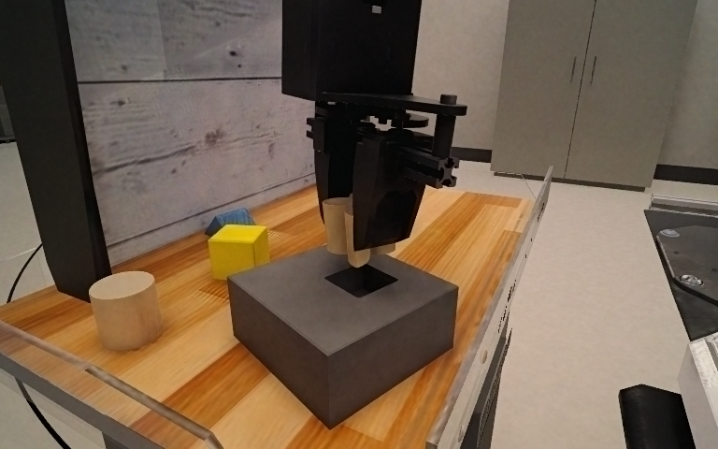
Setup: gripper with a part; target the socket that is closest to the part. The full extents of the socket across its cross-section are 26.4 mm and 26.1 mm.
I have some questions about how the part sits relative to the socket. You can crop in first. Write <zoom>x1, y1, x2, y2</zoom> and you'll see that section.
<zoom>290, 180, 430, 320</zoom>
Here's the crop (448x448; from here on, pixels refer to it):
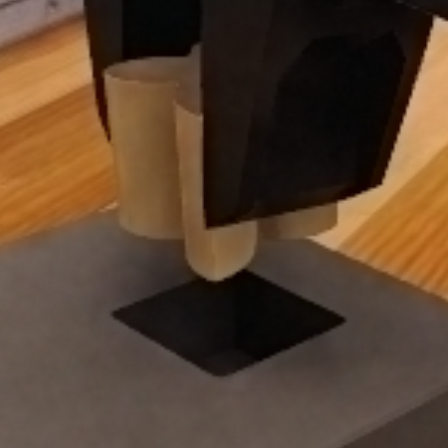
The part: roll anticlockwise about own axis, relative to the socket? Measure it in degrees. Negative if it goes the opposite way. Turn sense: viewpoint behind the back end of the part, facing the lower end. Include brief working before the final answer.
Across its lower end, its midline runs from (162, 253) to (288, 198)
Matched to the socket, that would run from (164, 255) to (286, 196)
So it's rolled about 3° clockwise
Answer: -3
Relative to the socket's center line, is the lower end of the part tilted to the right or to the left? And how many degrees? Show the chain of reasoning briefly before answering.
Lower end at (227, 225)
10 mm back along its center line: (223, 165)
If it were straight, that would be at (227, 162)
The difference has a component of 4.2 px to the left
At about 6.81 px/mm, that's 4.2 / 6.81 = 0.6 mm
Its back end leans asin(0.6 / 10) = 3° that way, so its lower end points to the right
Answer: right, 3°
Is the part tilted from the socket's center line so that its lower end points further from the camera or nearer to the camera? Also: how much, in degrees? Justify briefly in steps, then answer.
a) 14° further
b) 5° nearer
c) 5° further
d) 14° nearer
Lower end at (227, 225)
10 mm back along its center line: (223, 165)
If it were straight, that would be at (227, 162)
The difference has a component of 2.2 px nearer to the camera
At about 2.45 px/mm, that's 2.2 / 2.45 = 0.9 mm
Its back end leans asin(0.9 / 10) = 5° that way, so its lower end points further from the camera
Answer: c
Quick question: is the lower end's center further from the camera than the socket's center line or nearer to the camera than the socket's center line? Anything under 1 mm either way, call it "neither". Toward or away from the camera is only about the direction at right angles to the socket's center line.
further
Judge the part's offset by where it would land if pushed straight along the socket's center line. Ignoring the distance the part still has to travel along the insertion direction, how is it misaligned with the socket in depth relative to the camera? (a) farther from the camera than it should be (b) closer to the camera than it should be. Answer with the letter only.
a
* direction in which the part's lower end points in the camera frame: [0.06, 0.90, 0.43]
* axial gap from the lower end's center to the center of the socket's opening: 13.6 mm
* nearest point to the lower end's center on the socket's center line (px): (228, 234)
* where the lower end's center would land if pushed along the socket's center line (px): (227, 306)
